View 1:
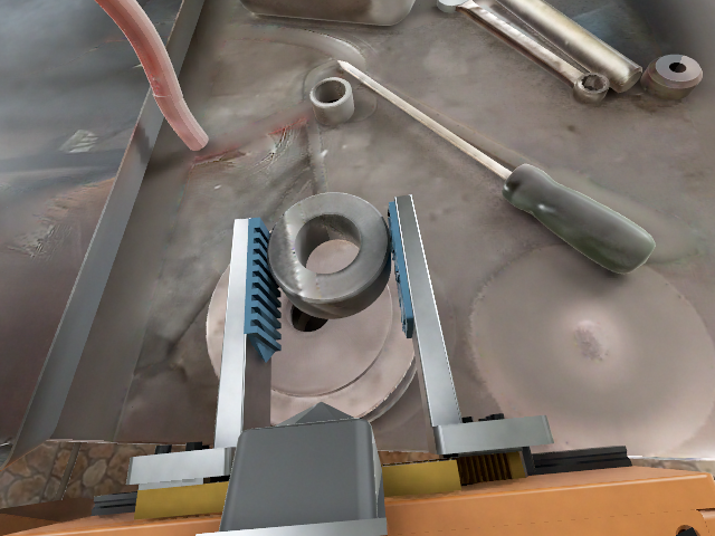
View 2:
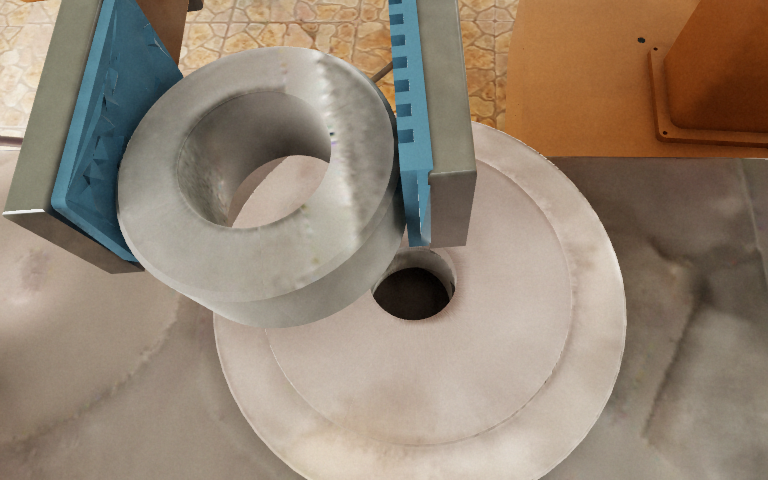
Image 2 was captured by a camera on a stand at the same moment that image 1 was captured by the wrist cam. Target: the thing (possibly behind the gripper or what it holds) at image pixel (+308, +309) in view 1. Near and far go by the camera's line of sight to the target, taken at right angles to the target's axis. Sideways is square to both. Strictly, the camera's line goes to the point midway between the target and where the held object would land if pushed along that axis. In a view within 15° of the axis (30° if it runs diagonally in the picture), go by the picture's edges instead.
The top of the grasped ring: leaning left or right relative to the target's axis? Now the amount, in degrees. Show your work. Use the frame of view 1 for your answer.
Bottom at (335, 265)
10 mm back along its center line: (331, 253)
If it were straight, that would be at (330, 253)
The difference has a component of 0.6 px right
At about 2.79 px/mm, that's 0.6 / 2.79 = 0.2 mm
Its top leans asin(0.2 / 10) = 1° that way, so its bottom points left
Answer: Right, 1°
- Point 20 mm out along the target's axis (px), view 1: (297, 294)
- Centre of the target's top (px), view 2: (412, 275)
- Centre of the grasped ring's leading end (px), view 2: (289, 210)
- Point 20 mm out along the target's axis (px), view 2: (409, 245)
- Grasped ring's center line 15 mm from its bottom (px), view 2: (261, 166)
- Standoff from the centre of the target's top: 42.0 mm
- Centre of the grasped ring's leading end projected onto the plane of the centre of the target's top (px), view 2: (332, 282)
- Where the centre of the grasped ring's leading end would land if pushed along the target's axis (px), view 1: (350, 303)
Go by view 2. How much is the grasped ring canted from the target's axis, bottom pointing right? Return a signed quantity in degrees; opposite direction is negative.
1
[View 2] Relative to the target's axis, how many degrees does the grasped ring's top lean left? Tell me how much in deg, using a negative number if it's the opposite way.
1
